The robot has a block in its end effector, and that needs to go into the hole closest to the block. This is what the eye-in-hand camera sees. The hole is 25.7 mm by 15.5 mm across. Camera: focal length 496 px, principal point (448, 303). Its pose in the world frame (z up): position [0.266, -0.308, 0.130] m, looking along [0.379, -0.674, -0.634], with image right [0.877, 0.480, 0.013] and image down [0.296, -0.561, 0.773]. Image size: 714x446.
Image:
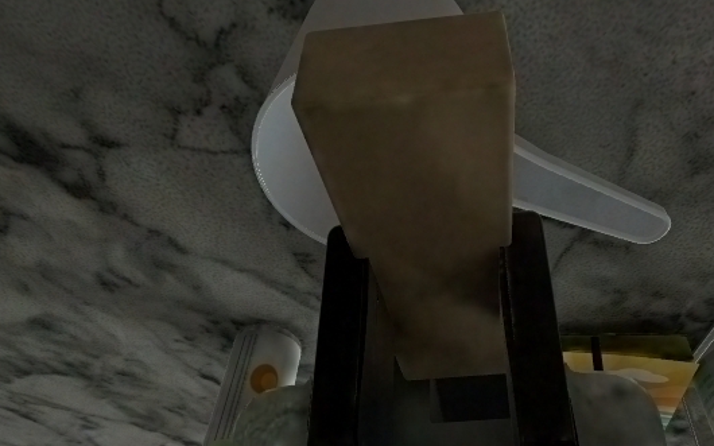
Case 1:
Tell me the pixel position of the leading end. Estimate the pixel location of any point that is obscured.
(455, 350)

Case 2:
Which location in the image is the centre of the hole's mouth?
(482, 390)

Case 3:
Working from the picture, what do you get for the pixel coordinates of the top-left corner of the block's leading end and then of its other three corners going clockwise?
(405, 328), (503, 321), (508, 374), (404, 381)

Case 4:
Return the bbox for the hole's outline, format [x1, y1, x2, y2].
[429, 359, 540, 423]

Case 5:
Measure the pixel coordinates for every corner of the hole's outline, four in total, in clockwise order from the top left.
(430, 366), (532, 359), (540, 416), (429, 423)

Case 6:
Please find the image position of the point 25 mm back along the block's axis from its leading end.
(445, 294)

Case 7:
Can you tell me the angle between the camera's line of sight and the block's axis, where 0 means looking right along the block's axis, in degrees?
27

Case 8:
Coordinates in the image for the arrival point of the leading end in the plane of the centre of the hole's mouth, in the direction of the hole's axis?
(457, 366)

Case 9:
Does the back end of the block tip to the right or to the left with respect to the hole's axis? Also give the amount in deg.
0°

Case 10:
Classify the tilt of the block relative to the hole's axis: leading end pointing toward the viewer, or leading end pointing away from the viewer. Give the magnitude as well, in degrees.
7° away

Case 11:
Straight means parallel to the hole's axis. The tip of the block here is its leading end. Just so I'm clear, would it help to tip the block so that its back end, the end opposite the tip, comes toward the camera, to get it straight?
No

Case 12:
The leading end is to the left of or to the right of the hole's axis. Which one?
Left

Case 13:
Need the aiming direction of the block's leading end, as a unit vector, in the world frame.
[0.56, -0.82, -0.13]

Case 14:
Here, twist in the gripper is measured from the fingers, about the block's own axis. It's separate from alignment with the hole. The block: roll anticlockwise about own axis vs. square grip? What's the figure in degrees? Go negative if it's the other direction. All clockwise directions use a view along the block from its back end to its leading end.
1

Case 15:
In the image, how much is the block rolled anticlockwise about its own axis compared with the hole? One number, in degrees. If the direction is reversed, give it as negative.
0

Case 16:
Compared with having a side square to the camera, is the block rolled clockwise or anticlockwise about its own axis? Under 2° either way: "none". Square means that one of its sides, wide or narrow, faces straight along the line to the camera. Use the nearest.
Clockwise

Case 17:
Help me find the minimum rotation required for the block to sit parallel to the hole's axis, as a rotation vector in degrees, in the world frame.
[-6, -4, 1]

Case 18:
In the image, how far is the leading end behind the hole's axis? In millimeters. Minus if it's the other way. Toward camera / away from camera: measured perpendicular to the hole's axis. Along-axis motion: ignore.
7.7

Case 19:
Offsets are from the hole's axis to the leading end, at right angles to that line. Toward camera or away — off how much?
7.7 mm away from the camera.

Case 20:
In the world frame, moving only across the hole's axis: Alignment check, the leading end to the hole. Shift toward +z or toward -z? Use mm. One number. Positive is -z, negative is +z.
-7.3
